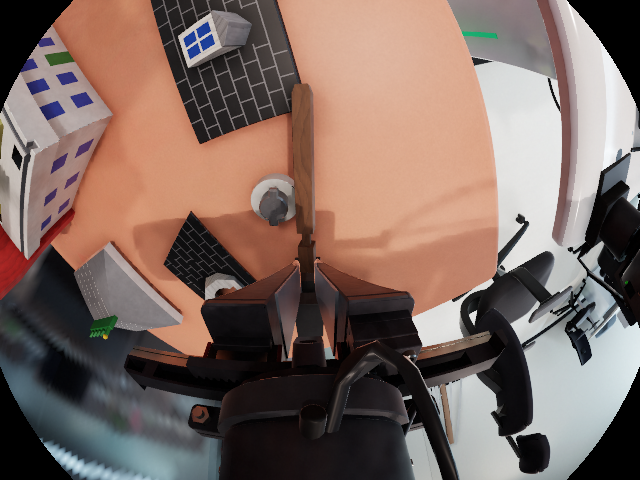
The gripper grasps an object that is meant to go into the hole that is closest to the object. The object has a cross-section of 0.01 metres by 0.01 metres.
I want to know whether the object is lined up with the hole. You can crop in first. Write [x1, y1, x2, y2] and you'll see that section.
[250, 220, 350, 320]
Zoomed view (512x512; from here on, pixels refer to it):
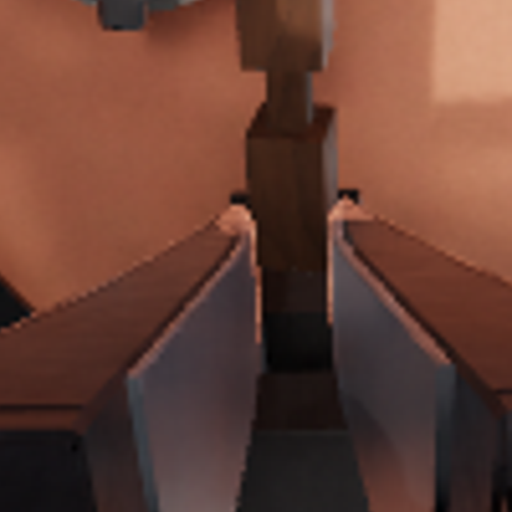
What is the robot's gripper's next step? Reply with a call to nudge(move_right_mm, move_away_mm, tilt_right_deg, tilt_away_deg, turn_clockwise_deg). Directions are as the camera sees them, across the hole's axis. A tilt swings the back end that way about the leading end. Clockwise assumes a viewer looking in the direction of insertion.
nudge(-0.1, -3.4, -1, -10, -10)
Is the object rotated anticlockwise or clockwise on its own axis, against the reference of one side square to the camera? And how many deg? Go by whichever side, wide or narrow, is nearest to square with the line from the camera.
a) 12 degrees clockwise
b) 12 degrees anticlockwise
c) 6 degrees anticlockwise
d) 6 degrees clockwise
a
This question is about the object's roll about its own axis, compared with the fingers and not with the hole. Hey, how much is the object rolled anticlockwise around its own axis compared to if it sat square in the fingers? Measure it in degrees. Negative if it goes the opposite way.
-11
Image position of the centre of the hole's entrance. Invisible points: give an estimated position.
(301,341)
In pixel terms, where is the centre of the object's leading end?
(296,250)
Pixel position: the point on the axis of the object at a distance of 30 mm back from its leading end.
(288,45)
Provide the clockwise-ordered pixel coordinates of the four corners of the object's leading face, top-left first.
(267,226), (339,231), (327,274), (251,268)
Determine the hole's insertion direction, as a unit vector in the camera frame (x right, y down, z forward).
[0.00, 0.79, 0.62]
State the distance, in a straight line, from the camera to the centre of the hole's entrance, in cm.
17.0 cm
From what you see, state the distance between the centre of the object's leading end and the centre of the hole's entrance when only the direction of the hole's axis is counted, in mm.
15 mm
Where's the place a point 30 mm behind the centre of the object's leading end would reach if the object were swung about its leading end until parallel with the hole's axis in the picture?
(286,68)
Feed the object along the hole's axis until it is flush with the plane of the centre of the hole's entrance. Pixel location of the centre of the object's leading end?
(300,323)
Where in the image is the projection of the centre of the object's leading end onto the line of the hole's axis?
(297,268)
